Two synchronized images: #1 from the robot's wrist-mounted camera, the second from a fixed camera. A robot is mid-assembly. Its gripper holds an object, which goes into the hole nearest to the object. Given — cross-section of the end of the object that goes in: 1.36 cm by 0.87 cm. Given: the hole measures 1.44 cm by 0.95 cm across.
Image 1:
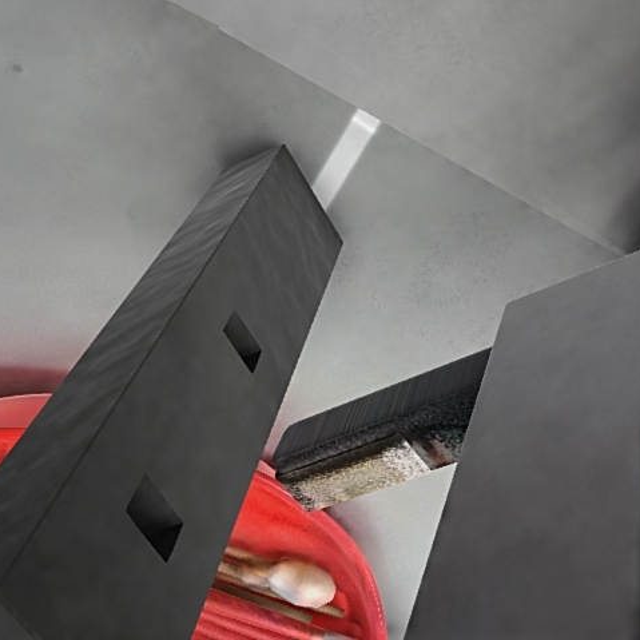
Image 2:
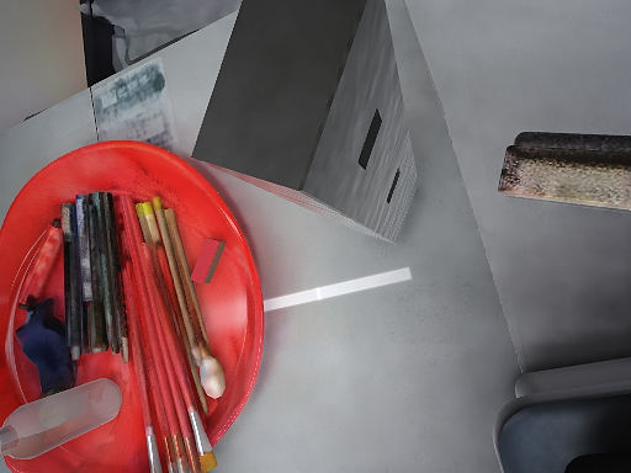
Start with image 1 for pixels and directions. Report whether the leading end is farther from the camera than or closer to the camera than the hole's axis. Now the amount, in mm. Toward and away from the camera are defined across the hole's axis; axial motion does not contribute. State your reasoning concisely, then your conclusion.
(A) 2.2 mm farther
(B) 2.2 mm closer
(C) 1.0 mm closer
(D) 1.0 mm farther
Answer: Image 1: leading end at (292,473), hole at (155,518)
Image 2: leading end at (503,166), hole at (370,140)
Let g be the gap along the axis, d the offset away from image 1's camera, and s the offset downward in image 1
s ≈ 0.5 mm
In image 1 it looks 23.8 mm out along the axis: 0.79 g + 0.61 d = 23.8
In image 2 it looks -1.4 mm across the axis (down is positive): 0.79 d + 0.61 s = -1.4
Solving: g = 31.8 mm, d = -2.2 mm
Answer: B
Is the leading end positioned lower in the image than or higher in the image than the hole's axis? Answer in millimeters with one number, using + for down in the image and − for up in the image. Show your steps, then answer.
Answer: Leading end at (292,473), hole at (155,518)
Gap along the axis ≈ 31.8 mm
Pushed straight in, it lands at (149,522)
Its miss has a component of 2.5 px down in the image
Scale that way ≈ 5.49 px/mm
Offset = 2.5 / 5.49 = 0.5 mm
Answer: 0.5
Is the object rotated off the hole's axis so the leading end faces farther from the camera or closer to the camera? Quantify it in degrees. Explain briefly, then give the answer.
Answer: If it were straight, the object would be seen about 60° from end-on
It's seen about 49° from end-on
Its back end leans 60 - 49 = 11° closer to the camera, so its leading end points farther from the camera
Answer: 11 degrees farther
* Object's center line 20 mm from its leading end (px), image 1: (377,442)
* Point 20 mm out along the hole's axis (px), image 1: (243,487)
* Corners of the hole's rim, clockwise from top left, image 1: (145,473), (184,524), (166,564), (124,511)
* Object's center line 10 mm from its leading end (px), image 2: (555,171)
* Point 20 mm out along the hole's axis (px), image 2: (448,159)
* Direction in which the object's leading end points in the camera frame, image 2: [-0.87, -0.19, 0.46]
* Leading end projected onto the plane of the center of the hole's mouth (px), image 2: (370,134)
